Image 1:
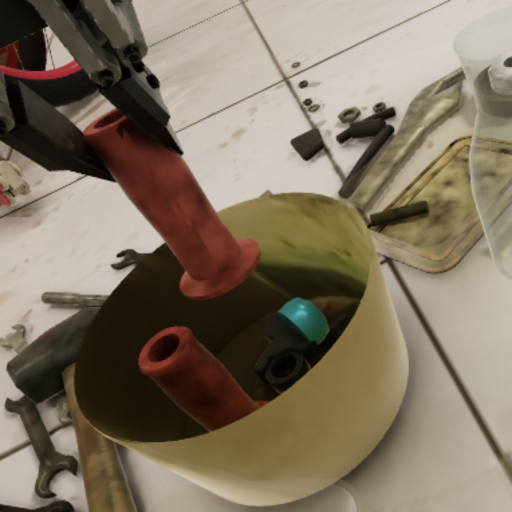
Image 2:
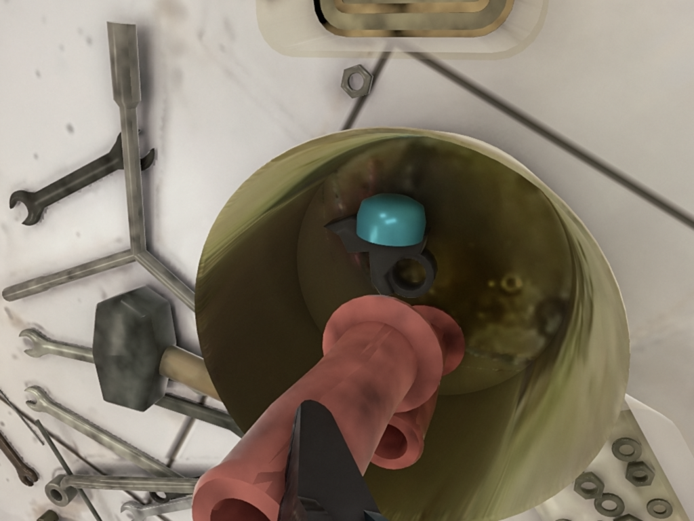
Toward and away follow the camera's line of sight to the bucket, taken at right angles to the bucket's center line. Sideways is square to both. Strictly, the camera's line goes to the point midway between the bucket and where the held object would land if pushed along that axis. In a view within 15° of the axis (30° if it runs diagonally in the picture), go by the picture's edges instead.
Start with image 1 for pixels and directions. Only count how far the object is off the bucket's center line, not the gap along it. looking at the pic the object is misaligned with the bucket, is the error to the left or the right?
to the right

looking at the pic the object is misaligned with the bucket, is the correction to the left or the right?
to the left

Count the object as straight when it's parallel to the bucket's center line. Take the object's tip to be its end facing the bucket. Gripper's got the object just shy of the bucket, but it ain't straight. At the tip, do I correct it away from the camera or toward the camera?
Away

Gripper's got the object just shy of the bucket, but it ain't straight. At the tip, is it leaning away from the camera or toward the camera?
Toward

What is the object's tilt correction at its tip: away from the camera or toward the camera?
The tip needs 5° away from the camera.
